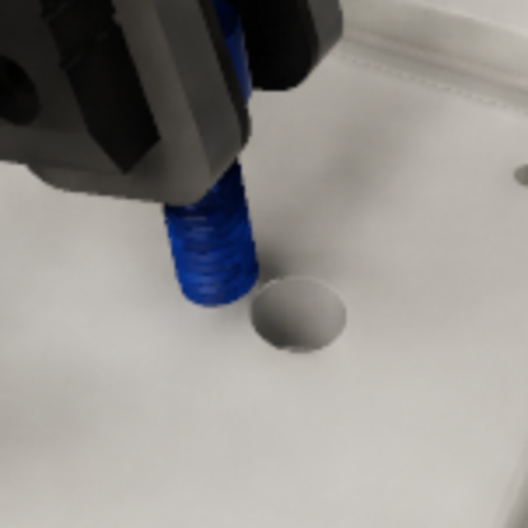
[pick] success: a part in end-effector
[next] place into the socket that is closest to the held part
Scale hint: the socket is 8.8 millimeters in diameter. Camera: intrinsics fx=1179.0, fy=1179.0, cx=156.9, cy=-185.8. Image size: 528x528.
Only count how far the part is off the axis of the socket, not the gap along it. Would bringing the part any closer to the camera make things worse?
No
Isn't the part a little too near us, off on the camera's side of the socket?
No
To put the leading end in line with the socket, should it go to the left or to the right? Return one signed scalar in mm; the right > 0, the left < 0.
7.5
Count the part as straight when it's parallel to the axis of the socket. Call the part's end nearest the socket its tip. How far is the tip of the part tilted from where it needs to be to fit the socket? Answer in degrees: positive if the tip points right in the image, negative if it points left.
+6°
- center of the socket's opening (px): [298, 312]
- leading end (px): [218, 276]
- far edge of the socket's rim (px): [295, 276]
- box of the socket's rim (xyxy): [251, 276, 345, 350]
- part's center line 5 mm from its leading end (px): [210, 235]
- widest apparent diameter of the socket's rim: 95 px
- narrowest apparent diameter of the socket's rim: 73 px
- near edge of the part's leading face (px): [218, 307]
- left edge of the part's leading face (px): [177, 281]
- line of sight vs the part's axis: 49°
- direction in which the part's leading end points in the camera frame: [0.17, 0.93, 0.33]
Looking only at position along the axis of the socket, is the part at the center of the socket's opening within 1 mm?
yes
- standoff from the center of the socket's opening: 0.7 mm
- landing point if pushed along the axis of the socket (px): [218, 282]
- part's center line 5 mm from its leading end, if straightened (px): [216, 237]
